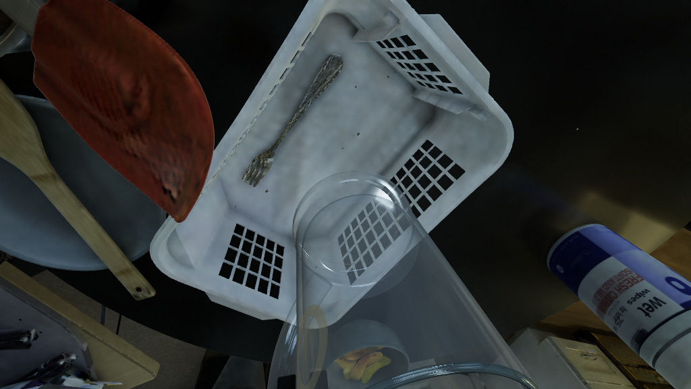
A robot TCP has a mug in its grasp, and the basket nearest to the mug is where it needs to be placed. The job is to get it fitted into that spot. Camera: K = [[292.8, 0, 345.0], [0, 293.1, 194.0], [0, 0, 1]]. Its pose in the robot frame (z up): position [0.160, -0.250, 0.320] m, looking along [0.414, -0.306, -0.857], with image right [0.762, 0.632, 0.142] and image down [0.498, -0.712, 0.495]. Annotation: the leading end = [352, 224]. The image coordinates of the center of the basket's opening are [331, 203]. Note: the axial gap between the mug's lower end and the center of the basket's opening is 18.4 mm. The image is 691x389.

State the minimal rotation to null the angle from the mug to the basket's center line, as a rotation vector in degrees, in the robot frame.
[4, 3, 0]
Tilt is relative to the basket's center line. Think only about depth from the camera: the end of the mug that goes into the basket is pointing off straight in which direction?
Away from the camera
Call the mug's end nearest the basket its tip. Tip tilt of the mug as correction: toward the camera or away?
As correction, the tip should be tilted 4° toward the camera.
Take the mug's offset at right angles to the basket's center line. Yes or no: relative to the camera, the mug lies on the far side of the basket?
Yes
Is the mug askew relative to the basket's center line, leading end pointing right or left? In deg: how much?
1° left
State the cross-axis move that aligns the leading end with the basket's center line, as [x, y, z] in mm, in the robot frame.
[-16.9, -1.9, 0.0]
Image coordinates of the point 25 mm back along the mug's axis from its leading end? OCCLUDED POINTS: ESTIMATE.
[357, 242]
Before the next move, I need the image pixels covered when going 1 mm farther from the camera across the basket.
1.0
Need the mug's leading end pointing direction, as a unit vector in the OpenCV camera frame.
[-0.15, -0.43, 0.89]
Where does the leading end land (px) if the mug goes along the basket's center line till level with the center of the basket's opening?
[348, 211]
